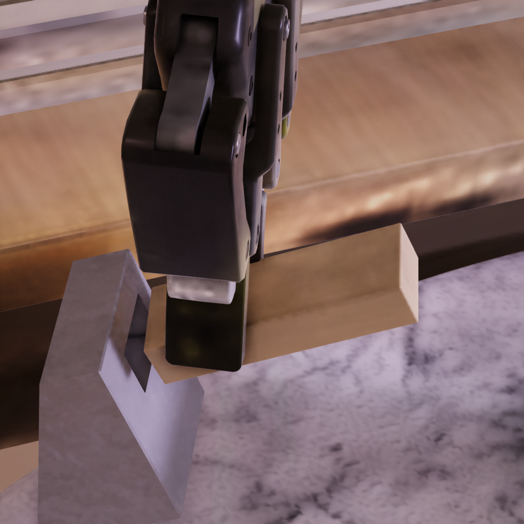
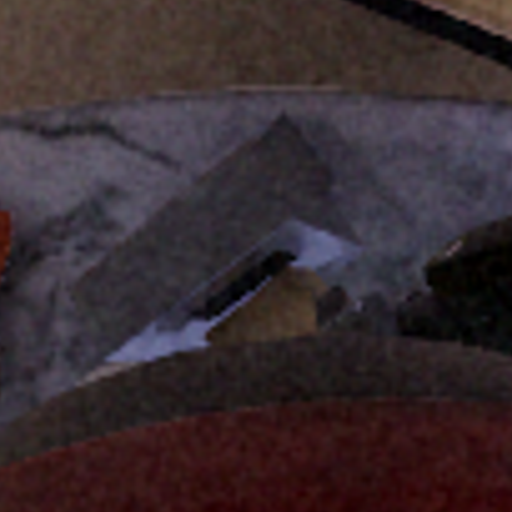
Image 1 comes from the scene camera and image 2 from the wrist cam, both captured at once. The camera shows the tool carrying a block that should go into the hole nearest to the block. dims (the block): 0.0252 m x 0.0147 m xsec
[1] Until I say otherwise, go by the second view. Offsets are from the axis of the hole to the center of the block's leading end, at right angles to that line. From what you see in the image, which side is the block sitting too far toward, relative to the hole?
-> The right

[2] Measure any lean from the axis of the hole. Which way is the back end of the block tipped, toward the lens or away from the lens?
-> Toward the lens

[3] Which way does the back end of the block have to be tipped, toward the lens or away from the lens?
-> Away from the lens

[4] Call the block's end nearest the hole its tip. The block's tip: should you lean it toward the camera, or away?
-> toward
